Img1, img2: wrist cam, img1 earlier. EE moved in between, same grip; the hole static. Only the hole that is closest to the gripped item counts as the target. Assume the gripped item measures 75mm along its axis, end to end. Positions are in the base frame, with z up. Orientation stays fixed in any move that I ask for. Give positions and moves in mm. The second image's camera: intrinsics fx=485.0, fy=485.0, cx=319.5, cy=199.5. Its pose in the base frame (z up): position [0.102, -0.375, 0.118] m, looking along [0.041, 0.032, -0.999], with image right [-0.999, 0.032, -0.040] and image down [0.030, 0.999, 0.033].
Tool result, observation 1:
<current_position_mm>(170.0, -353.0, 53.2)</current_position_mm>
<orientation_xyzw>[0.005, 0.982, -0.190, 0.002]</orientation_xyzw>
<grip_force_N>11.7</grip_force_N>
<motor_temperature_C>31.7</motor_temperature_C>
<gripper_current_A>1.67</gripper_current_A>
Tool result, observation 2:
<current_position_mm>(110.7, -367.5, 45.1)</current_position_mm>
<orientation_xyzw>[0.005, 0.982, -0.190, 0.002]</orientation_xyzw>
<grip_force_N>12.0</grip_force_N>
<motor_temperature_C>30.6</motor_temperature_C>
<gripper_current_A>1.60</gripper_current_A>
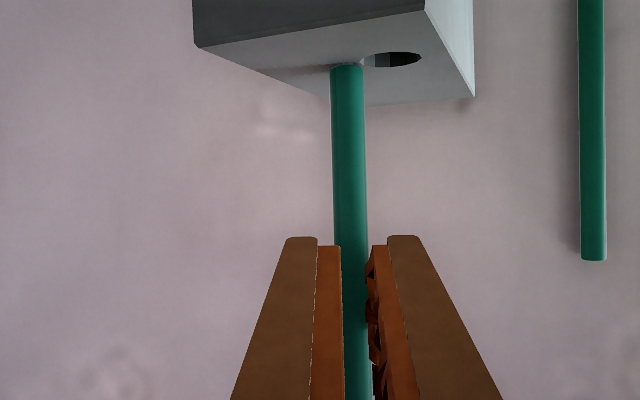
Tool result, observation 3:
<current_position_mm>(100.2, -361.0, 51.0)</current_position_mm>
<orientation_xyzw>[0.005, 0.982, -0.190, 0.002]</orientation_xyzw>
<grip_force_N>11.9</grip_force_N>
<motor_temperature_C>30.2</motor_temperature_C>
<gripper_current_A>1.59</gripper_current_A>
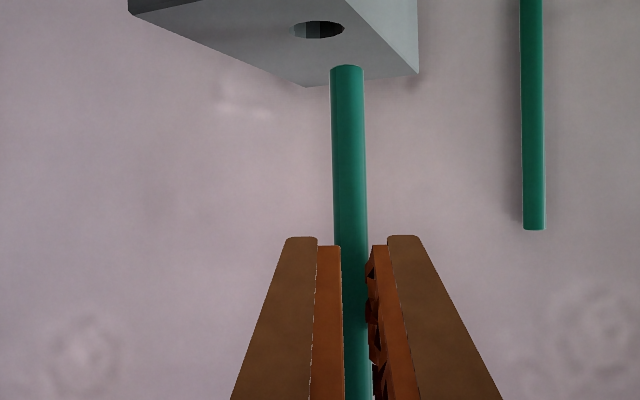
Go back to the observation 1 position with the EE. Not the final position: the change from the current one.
(69.8, 8.0, 2.2)
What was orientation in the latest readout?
[0.005, 0.982, -0.190, 0.002]
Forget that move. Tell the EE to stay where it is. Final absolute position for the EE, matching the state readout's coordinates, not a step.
(100.2, -361.0, 51.0)
